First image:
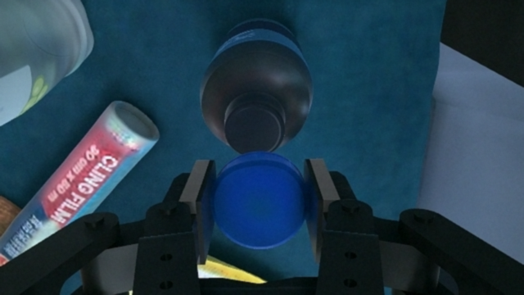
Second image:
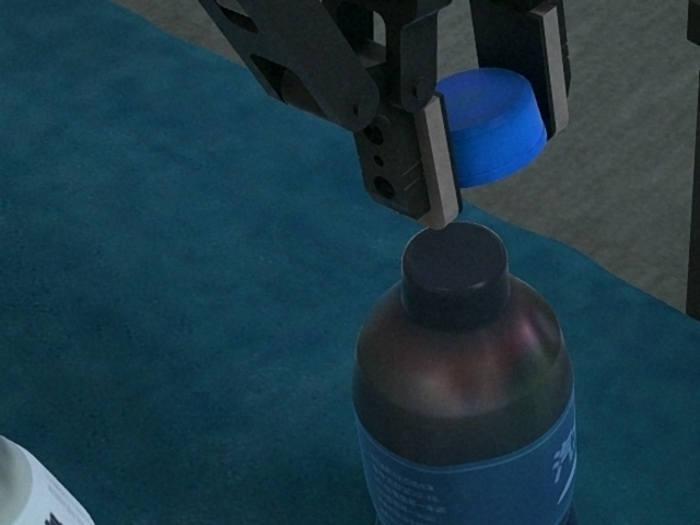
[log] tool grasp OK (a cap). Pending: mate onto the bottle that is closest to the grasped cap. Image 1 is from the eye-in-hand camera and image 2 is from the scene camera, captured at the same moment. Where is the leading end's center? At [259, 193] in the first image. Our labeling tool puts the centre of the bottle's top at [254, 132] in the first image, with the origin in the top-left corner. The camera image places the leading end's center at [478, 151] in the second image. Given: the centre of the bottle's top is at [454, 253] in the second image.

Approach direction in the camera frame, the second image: [0.07, 0.72, 0.69]
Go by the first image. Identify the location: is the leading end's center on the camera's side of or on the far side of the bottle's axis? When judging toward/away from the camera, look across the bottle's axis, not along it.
Far side
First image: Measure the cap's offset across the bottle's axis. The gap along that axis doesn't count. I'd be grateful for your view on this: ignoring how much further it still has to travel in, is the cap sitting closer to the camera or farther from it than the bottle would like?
farther
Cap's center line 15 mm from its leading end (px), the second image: [462, 98]
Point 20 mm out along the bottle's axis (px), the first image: [254, 152]
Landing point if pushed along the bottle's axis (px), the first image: [259, 148]
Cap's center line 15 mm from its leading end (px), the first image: [260, 205]
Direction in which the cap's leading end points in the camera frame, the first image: [-0.02, -0.16, 0.99]
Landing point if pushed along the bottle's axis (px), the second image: [482, 262]
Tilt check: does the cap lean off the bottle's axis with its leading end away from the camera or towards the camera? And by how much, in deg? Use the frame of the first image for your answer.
Away, 17°
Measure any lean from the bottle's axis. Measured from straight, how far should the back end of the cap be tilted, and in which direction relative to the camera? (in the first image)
17°, away from the camera
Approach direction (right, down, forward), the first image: [-0.01, -0.45, 0.90]
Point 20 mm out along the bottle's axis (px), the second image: [451, 196]
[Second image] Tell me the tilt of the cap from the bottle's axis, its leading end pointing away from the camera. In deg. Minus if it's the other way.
-12
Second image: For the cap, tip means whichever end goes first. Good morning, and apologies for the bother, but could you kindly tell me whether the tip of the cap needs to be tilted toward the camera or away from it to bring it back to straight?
Away
